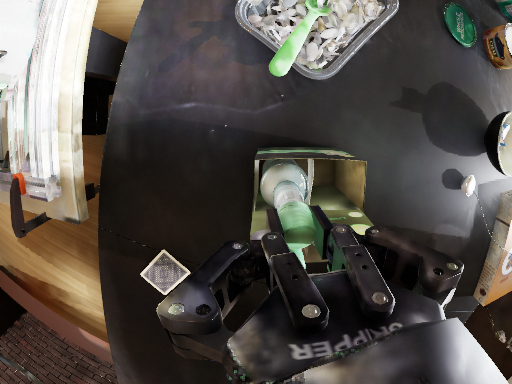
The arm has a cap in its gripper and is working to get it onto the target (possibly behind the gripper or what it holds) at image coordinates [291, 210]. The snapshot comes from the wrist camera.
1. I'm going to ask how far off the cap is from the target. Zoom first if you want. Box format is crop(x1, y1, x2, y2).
crop(250, 170, 350, 270)
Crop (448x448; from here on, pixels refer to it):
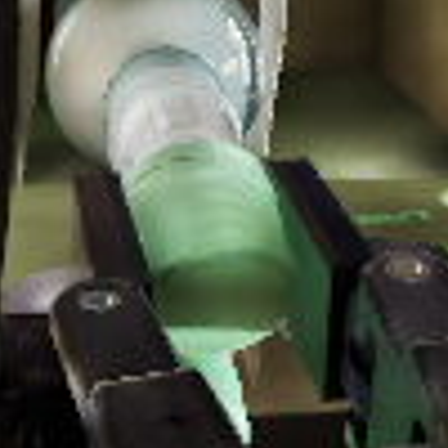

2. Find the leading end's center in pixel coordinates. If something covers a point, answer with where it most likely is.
(190, 197)

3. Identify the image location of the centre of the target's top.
(186, 183)

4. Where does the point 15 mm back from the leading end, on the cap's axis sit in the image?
(207, 268)

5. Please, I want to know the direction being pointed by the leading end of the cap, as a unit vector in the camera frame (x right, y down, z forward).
[-0.07, -0.64, 0.77]

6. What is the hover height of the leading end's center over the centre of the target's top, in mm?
11 mm

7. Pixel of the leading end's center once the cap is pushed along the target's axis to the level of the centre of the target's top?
(183, 173)

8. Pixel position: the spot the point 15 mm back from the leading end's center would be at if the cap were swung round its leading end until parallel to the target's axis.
(201, 236)

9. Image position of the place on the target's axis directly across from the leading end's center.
(193, 207)

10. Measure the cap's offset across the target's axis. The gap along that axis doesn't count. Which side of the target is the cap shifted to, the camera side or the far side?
The camera side, 2 mm.

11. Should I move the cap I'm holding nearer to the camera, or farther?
I should move it farther.

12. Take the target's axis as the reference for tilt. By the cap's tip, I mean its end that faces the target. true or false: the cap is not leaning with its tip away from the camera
true

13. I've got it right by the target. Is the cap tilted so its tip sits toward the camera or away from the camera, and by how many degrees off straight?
Tip toward the camera, 23.5°
